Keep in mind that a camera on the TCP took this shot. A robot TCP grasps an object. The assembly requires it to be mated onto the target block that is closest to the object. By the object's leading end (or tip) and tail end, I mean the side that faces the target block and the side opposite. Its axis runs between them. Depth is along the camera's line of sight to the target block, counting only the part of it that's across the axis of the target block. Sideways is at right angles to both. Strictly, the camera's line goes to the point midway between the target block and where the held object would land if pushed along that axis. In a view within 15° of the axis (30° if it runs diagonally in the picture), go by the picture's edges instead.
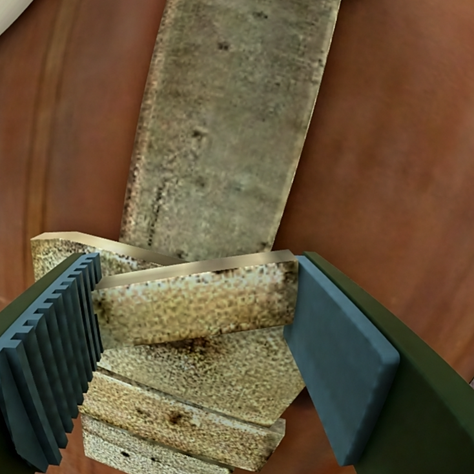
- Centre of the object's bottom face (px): (194, 292)
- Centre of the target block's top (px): (162, 334)
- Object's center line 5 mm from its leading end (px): (194, 300)
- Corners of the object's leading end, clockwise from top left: (93, 278), (288, 248), (290, 307), (110, 332)
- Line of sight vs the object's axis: 24 degrees
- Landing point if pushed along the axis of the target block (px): (203, 277)
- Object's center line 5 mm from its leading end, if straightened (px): (189, 300)
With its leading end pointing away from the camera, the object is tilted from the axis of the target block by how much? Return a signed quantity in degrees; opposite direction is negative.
+8
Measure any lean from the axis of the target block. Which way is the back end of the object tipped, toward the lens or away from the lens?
Toward the lens
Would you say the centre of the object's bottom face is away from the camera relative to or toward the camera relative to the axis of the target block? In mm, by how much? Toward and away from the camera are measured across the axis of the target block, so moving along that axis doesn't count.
Toward, 24.8 mm
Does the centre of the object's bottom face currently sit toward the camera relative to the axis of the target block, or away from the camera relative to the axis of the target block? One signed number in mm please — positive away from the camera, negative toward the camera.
-24.8
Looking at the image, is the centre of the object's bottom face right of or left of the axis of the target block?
Right
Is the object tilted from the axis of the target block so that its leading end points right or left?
Left
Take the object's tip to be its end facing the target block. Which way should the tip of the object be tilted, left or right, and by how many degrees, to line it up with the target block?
Right, 13 degrees
